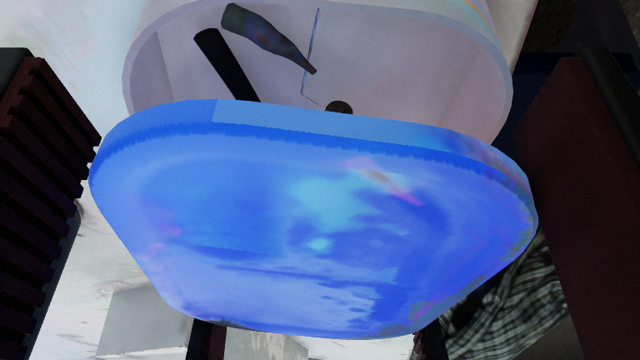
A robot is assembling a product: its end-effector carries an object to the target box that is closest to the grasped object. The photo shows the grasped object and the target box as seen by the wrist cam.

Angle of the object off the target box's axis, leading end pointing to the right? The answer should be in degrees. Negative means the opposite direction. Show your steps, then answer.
Leading end at (304, 263)
10 mm back along its center line: (300, 296)
If it were straight, that would be at (303, 296)
The difference has a component of 2.8 px to the left
At about 3.45 px/mm, that's 2.8 / 3.45 = 0.8 mm
Its rear end leans asin(0.8 / 10) = 5° that way, so its leading end points to the right
Answer: 5

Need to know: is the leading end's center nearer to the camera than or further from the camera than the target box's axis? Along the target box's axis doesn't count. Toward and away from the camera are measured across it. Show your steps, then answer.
Leading end at (304, 263), target box at (308, 192)
Gap along the axis ≈ 20.4 mm
Pushed straight on, it lands at (305, 205)
Its miss has a component of 13.5 px further from the camera
Scale that way ≈ 1.61 px/mm
Offset = 13.5 / 1.61 = 8.4 mm
Answer: further

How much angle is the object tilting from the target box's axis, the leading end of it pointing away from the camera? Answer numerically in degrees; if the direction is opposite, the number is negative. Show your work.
Leading end at (304, 263)
10 mm back along its center line: (300, 296)
If it were straight, that would be at (303, 296)
The difference has a component of 0.1 px further from the camera
At about 1.11 px/mm, that's 0.1 / 1.11 = 0.1 mm
Its rear end leans asin(0.1 / 10) = 1° that way, so its leading end points nearer to the camera
Answer: -1
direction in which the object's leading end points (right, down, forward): [0.08, -0.83, 0.55]
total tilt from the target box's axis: 5°
